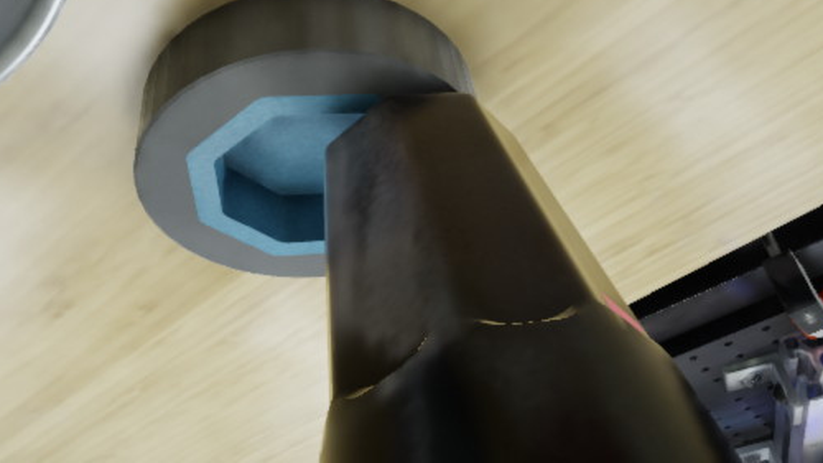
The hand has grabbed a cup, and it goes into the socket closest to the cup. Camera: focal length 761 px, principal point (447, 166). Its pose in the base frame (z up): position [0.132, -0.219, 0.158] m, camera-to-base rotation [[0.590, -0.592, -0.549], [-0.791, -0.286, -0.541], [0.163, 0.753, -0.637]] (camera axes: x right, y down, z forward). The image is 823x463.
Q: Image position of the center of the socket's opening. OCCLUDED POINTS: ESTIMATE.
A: (320, 183)

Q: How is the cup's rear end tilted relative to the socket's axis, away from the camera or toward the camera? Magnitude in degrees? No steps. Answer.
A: 10° toward

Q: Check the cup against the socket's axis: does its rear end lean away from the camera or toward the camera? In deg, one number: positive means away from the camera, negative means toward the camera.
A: -10

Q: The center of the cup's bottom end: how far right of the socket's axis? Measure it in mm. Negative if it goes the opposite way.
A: 27

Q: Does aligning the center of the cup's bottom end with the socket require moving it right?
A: no

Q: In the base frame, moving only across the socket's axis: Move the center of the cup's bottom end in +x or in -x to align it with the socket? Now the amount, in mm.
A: 23 mm -x

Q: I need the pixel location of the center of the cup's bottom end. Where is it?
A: (419, 171)

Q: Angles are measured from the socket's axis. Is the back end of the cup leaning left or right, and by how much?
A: Right, 4°

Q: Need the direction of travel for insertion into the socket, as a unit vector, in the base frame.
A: [0.00, 0.00, -1.00]

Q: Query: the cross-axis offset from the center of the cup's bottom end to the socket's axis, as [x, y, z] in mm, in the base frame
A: [-22.5, 16.4, 0.0]

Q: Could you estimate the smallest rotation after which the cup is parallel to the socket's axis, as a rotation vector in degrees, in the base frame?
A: [3, -10, 0]

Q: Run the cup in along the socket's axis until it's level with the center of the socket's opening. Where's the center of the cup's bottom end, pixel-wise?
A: (415, 151)

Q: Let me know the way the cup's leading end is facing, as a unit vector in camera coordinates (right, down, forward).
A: [-0.23, -0.62, 0.75]

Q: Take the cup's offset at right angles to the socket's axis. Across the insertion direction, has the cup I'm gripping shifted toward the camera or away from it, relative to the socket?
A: It has shifted toward the camera.

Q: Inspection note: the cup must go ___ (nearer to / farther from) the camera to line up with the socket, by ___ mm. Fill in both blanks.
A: Farther from, 8 mm

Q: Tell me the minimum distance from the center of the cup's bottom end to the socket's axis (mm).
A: 28
